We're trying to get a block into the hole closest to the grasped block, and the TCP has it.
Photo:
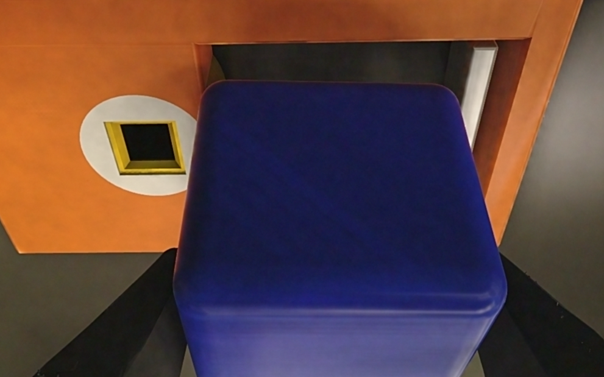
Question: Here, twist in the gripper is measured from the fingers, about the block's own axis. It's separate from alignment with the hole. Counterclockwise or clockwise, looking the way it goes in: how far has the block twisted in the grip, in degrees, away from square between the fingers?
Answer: clockwise, 3 degrees
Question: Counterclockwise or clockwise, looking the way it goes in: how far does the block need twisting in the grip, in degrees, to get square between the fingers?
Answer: counterclockwise, 3 degrees
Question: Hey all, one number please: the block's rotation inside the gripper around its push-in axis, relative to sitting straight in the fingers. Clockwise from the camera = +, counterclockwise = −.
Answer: 3°
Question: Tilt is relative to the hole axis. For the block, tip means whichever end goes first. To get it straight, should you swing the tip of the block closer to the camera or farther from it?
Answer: farther
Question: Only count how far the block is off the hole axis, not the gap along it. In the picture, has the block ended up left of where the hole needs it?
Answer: Yes
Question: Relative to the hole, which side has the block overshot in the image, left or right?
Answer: Left
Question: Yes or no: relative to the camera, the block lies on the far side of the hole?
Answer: No
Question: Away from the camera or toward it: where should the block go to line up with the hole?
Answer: Away from it
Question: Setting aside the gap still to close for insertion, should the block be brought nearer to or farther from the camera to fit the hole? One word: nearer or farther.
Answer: farther
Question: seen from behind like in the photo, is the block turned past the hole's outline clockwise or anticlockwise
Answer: clockwise
